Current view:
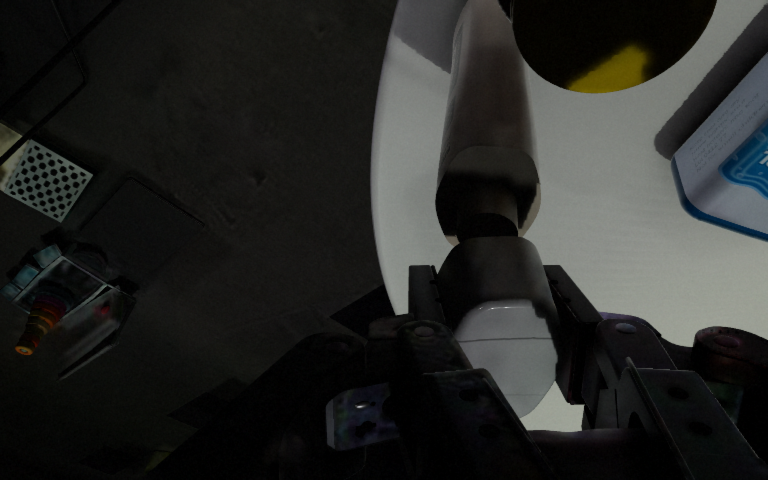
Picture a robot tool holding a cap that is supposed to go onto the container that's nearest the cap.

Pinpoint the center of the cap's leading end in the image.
[487, 301]
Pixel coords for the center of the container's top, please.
[487, 234]
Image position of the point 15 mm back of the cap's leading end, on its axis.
[497, 343]
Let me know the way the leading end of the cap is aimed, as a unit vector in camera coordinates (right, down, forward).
[-0.03, -0.62, 0.78]
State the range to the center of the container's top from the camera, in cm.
17.7 cm
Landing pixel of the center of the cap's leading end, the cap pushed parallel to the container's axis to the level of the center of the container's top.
[487, 240]
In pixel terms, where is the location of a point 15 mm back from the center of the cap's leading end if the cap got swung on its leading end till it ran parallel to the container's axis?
[486, 349]
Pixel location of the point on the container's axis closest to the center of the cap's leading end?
[486, 295]
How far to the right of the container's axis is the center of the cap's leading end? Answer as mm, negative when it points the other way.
0.1
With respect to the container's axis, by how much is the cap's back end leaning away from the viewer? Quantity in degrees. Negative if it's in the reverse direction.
-9.4
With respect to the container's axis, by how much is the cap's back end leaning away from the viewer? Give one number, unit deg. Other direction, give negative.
-9.4
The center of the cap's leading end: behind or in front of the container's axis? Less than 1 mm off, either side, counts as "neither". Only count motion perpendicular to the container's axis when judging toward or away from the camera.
Behind
